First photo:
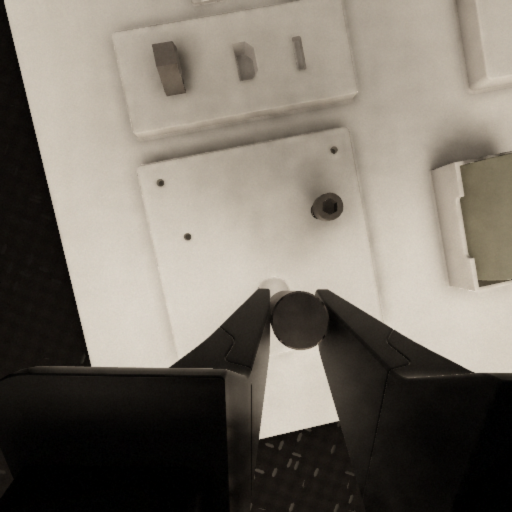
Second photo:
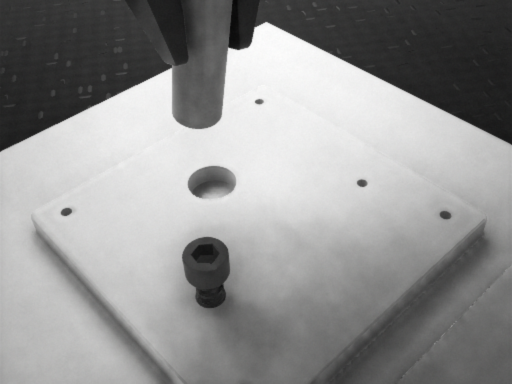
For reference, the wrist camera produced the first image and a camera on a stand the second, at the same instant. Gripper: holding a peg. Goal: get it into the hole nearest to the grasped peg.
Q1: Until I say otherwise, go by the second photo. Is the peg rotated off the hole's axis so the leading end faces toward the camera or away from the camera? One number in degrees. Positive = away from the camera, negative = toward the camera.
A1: +7

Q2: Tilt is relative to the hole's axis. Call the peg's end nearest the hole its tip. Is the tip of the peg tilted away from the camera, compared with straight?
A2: Yes

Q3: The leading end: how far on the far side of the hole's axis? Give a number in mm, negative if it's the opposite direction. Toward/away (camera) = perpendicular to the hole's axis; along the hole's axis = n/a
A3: +1.2

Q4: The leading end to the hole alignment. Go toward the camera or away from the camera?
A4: toward

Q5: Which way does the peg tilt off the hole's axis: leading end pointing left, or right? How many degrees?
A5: 7° left
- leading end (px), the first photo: [285, 309]
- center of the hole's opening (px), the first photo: [273, 293]
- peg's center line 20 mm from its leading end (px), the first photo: [290, 312]
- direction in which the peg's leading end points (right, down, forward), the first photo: [0.01, 0.10, 0.99]
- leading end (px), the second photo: [197, 112]
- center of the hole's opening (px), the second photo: [212, 181]
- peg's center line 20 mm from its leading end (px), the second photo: [199, 62]
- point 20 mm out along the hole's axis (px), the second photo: [207, 138]
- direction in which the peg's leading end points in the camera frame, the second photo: [-0.11, 0.64, 0.76]
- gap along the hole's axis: 30.0 mm
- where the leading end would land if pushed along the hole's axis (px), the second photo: [205, 180]
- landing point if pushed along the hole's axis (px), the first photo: [277, 296]

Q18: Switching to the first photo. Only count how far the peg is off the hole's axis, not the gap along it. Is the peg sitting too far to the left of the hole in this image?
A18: No

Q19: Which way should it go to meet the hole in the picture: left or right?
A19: Left
